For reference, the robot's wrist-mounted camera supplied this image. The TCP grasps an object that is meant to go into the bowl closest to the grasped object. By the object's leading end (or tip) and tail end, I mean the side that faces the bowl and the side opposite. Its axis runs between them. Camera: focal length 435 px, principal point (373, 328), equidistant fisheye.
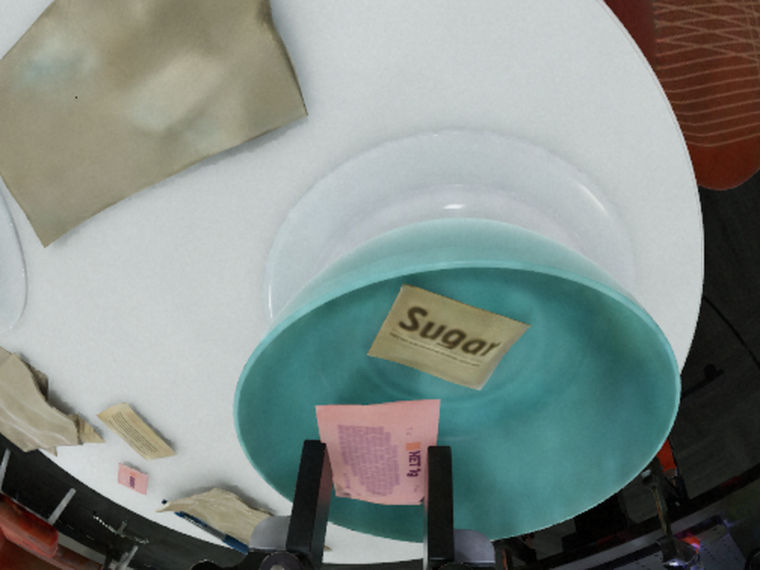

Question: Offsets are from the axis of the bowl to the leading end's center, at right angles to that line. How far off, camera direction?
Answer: 22.2 mm too close to the camera.
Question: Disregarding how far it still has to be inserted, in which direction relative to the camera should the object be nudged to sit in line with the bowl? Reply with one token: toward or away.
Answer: away
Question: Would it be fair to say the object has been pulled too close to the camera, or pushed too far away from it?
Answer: pulled
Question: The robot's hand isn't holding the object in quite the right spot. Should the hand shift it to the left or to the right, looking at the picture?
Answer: It should shift it to the right.
